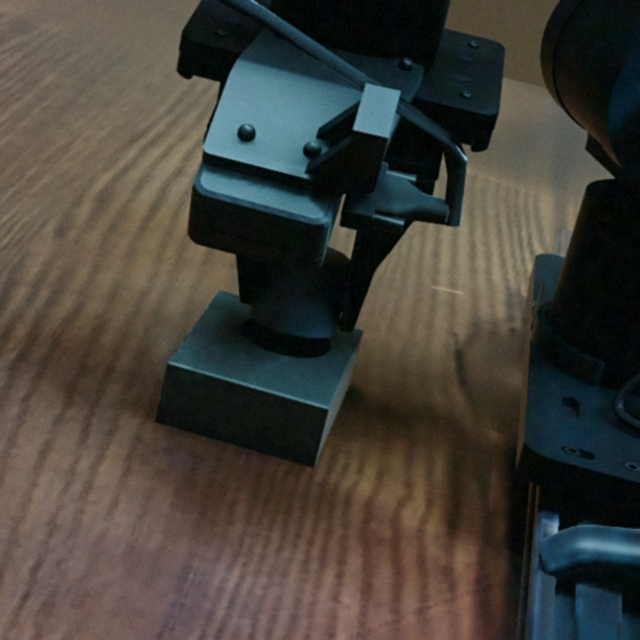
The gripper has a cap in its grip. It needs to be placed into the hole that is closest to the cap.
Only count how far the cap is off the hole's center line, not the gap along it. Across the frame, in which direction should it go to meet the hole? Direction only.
left

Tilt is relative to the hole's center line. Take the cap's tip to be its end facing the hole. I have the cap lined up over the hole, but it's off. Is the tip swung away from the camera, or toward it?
Toward the camera.

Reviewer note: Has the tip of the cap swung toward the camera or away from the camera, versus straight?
The tip has swung 5° toward the camera.

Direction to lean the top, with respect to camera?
Toward the camera.

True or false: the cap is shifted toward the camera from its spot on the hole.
False

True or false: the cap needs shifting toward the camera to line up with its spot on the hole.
True
